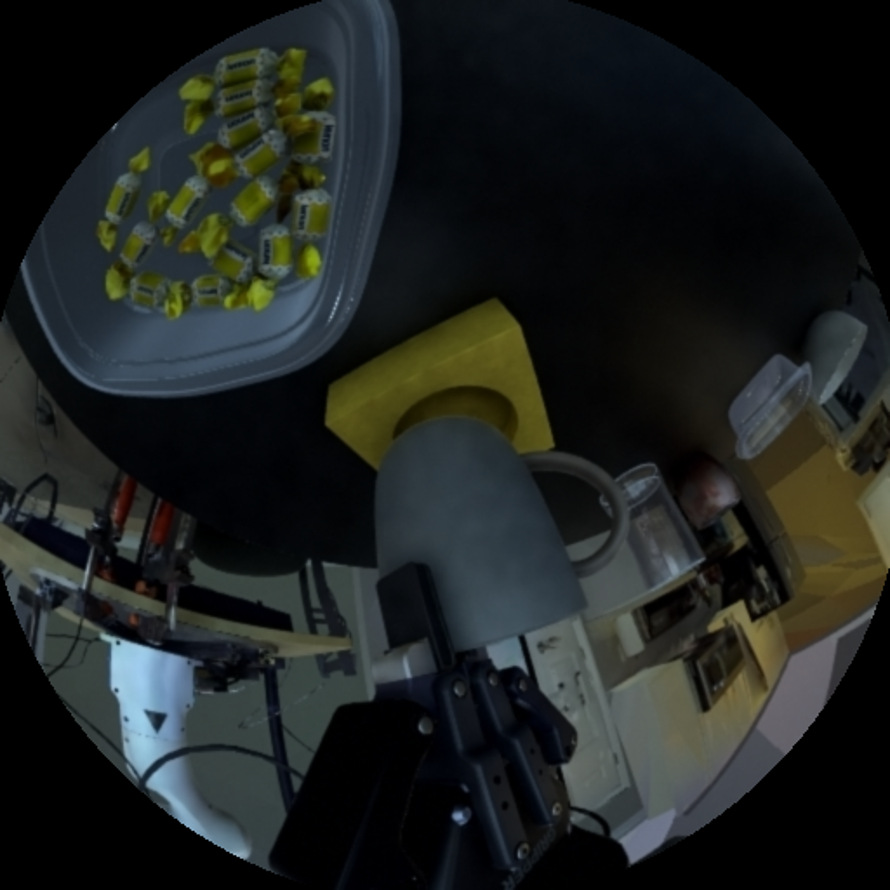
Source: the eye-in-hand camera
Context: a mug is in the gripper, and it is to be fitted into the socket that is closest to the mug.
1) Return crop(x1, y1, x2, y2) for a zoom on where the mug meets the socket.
crop(210, 280, 670, 740)
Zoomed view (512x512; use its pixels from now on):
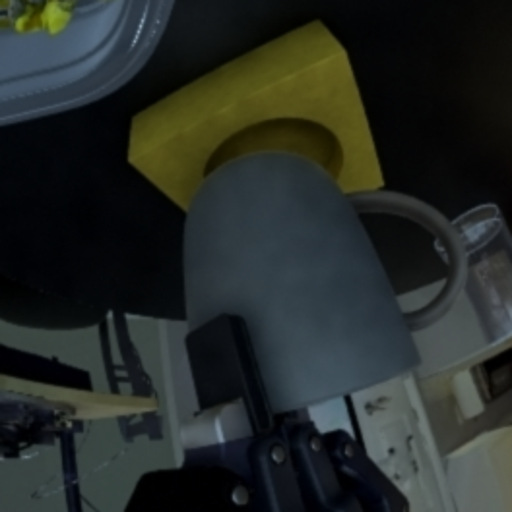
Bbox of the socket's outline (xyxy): [202, 117, 343, 218]
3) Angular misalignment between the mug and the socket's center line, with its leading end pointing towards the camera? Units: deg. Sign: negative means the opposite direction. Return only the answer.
+3
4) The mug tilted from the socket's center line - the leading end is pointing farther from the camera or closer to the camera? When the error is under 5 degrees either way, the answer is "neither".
neither
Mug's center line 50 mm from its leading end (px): (282,281)
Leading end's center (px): (258,193)
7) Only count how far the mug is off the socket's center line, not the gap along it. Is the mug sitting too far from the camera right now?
No
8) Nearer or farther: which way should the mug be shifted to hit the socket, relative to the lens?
Farther
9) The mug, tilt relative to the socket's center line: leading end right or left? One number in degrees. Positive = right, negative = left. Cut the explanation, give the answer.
-1
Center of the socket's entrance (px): (275,175)
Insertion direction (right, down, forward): [-0.20, -0.74, 0.64]
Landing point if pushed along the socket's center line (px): (254,176)
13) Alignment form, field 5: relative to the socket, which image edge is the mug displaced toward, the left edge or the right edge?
Left edge
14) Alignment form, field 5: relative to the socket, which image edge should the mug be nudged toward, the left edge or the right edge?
Right edge
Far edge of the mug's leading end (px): (268,223)
